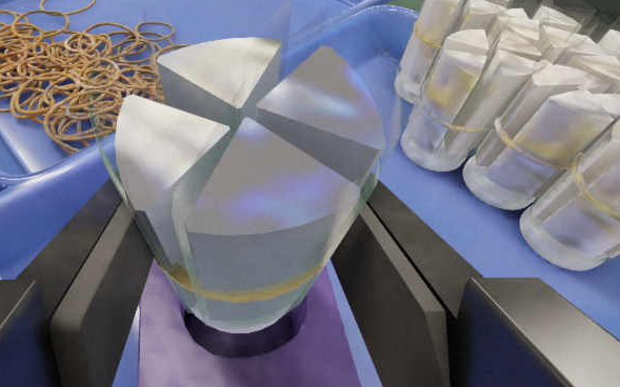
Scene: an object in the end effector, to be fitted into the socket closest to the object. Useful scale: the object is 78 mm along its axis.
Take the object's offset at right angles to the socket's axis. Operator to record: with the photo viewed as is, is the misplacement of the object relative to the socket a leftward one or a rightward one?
Leftward

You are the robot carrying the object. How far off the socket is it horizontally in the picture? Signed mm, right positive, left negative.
-1 mm

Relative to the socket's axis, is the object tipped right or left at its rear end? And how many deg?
left, 0.9 degrees

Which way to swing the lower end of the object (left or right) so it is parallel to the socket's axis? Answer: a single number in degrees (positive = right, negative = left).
-0.9

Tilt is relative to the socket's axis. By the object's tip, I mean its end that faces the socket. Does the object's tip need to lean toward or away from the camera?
It needs to lean toward the camera.

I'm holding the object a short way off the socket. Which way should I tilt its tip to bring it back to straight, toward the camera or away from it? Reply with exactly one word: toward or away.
toward

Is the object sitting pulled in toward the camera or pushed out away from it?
Pushed out away from the camera, 2 mm.

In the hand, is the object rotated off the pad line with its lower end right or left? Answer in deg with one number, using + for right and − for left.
-0.1

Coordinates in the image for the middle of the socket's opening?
[241, 287]

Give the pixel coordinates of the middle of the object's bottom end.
[238, 269]

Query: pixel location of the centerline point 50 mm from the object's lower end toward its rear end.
[241, 180]

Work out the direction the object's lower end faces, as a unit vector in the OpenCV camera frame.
[0.01, 0.56, 0.83]

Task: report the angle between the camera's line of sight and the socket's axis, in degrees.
22.0 degrees

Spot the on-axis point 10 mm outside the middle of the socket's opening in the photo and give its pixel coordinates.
[242, 274]

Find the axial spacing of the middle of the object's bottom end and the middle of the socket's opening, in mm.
9 mm

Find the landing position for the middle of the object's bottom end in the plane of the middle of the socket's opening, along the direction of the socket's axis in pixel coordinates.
[237, 282]
